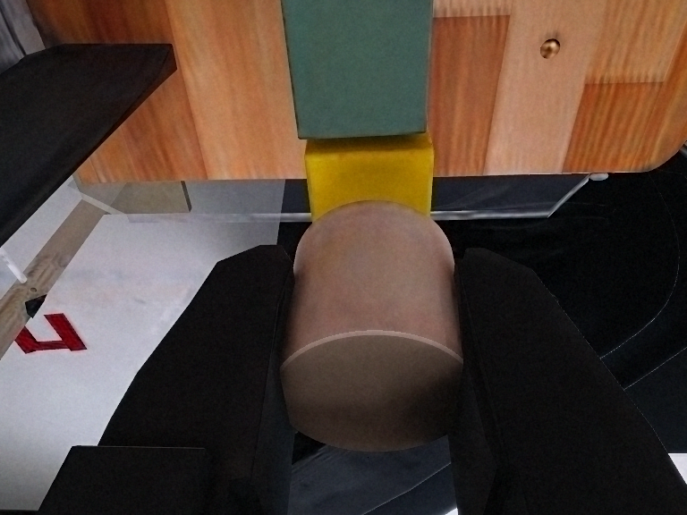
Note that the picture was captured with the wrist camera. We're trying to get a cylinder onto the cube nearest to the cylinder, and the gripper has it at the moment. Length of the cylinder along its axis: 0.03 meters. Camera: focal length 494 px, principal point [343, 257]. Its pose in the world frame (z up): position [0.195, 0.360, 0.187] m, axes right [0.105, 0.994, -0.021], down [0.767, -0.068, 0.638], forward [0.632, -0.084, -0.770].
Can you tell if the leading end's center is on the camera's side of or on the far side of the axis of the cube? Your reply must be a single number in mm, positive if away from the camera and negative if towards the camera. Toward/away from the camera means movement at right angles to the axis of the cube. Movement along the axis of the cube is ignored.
-6.6
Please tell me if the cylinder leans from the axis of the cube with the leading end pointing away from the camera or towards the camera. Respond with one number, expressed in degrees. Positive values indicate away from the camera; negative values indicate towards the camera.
-0.2
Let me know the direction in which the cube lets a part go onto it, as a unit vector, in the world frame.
[0.00, 0.00, -1.00]
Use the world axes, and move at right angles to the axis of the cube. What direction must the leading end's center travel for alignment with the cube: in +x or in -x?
+x
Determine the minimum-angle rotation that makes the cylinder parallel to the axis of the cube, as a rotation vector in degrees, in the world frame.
[-1, 0, 0]
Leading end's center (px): [373, 263]
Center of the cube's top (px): [370, 205]
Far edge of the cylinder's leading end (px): [375, 316]
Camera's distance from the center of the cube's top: 12.0 cm
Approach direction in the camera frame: [0.02, -0.64, 0.77]
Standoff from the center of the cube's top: 29.3 mm
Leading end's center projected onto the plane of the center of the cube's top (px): [370, 182]
